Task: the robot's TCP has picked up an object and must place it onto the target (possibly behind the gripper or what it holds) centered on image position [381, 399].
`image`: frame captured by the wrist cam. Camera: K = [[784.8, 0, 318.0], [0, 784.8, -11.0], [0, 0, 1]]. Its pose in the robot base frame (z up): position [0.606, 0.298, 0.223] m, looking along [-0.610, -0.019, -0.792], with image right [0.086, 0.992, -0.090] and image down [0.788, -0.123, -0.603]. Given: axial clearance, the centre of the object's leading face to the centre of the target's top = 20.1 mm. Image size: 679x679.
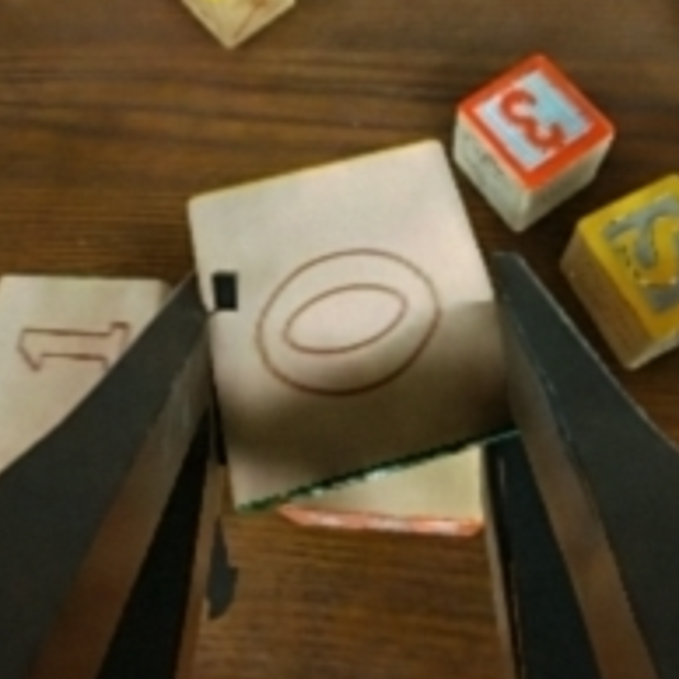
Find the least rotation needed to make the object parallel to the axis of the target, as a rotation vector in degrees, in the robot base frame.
[4, -4, 0]
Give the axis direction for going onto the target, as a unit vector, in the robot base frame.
[0.00, 0.00, -1.00]
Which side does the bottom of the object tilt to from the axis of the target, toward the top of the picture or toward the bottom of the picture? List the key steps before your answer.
Bottom at (344, 350)
20 mm back along its center line: (348, 320)
If it were straight, that would be at (333, 308)
The difference has a component of 11.7 px toward the bottom of the picture
At about 9.22 px/mm, that's 11.7 / 9.22 = 1.3 mm
Its top leans asin(1.3 / 20) = 4° that way, so its bottom points toward the top of the picture
Final answer: up
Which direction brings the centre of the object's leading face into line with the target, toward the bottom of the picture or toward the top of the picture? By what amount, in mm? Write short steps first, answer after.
Bottom at (344, 350), target at (381, 399)
Gap along the axis ≈ 20.1 mm
Pushed straight on, it lands at (352, 381)
Its miss has a component of 18.5 px toward the top of the picture
Scale that way ≈ 7.21 px/mm
Offset = 18.5 / 7.21 = 2.6 mm
Final answer: down, 2.6 mm
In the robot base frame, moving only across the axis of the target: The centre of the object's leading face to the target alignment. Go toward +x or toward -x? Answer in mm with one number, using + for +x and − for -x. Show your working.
Move to the right ≈ 4.3 mm, along [0.09, 1.00, 0.00]
Move toward the bottom of the picture ≈ 2.6 mm, along [1.00, -0.09, 0.00]
x: 4.3 × 0.09 + 2.6 × 1.0 = 3.0 mm
Final answer: +3.0
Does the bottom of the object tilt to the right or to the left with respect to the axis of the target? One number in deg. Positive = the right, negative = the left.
-5
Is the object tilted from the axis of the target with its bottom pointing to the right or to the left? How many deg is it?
left, 5 deg
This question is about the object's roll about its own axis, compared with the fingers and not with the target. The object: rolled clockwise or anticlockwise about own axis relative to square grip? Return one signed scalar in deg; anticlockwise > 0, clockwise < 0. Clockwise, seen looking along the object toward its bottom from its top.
+15
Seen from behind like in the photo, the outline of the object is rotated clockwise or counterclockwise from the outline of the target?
counterclockwise
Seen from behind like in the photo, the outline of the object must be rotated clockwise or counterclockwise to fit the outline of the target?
clockwise
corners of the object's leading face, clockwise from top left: (216, 266), (415, 216), (488, 445), (258, 512)
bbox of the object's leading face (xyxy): [216, 216, 488, 512]
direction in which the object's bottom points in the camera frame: [0.01, 0.55, 0.83]
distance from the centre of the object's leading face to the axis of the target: 5.0 mm
